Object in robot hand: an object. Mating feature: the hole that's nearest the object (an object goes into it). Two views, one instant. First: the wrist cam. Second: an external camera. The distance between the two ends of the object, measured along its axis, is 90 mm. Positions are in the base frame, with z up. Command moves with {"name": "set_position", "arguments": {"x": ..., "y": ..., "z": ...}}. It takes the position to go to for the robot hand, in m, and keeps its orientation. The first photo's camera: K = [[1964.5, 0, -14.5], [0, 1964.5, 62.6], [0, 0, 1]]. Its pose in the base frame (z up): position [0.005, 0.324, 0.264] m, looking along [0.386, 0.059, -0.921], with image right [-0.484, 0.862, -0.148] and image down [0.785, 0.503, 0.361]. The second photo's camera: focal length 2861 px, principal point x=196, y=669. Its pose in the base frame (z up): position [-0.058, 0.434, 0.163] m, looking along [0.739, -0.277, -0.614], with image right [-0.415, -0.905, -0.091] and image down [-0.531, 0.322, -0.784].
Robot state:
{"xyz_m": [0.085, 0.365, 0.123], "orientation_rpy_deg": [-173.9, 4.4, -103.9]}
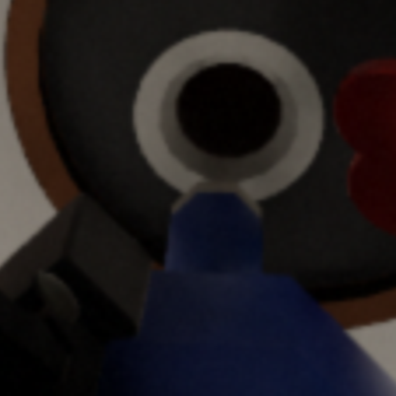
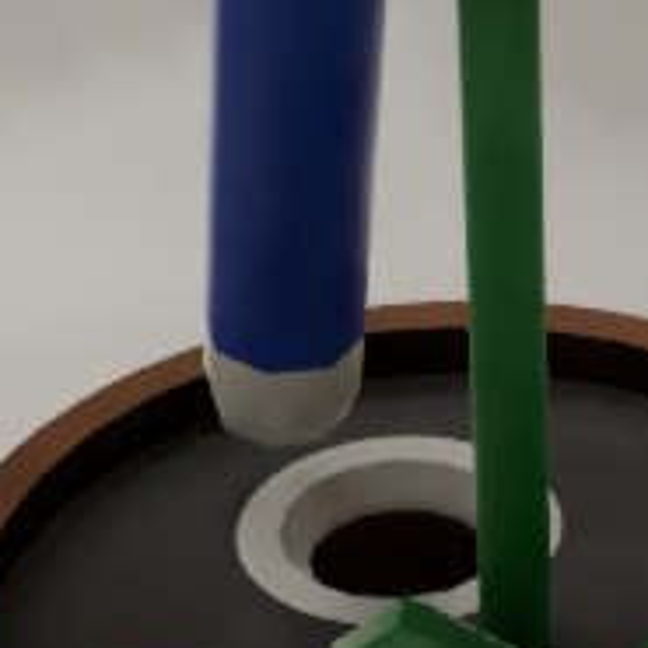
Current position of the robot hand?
[0.085, 0.365, 0.123]
